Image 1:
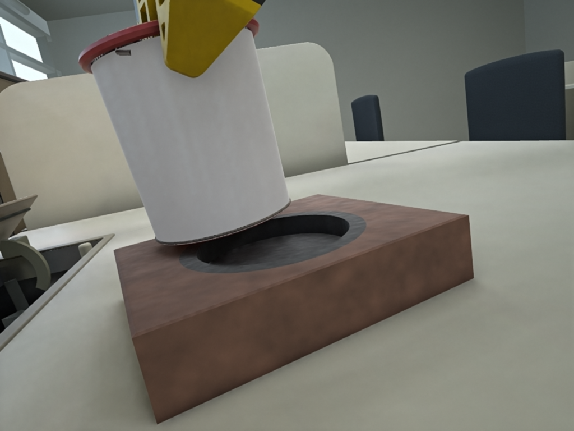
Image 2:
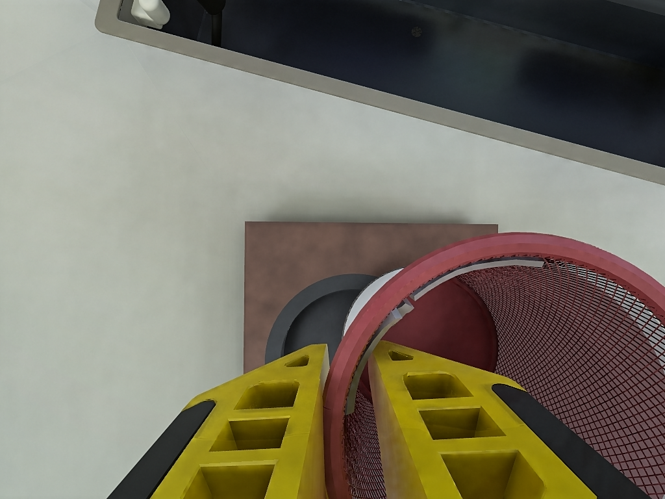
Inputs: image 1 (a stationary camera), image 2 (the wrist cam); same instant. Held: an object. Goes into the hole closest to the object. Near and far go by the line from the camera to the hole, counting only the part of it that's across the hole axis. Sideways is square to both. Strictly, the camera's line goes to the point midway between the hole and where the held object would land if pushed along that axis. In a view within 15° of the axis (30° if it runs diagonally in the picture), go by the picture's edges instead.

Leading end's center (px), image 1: [225, 219]
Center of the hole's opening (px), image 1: [272, 236]
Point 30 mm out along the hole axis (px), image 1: [261, 180]
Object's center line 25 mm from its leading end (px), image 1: [212, 178]
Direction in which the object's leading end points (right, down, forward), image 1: [0.24, 0.94, 0.25]
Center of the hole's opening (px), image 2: [354, 363]
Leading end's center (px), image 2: [419, 343]
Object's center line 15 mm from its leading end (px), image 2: [427, 350]
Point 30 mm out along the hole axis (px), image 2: [357, 387]
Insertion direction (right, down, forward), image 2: [0.02, -0.01, 1.00]
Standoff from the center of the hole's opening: 8.4 mm
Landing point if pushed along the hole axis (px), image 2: [415, 338]
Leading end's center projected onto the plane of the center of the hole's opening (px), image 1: [228, 233]
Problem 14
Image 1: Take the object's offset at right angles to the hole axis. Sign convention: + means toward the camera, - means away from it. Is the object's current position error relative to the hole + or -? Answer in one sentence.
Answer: The error is -.
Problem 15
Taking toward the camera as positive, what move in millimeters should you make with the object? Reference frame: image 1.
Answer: 26.9 mm
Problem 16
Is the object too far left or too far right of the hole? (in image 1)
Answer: left
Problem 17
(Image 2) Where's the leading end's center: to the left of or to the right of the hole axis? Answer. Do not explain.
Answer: Right
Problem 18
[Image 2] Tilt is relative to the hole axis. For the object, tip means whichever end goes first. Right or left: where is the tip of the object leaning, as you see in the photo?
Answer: left
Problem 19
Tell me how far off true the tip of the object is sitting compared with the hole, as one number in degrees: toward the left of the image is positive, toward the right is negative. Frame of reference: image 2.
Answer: 2°
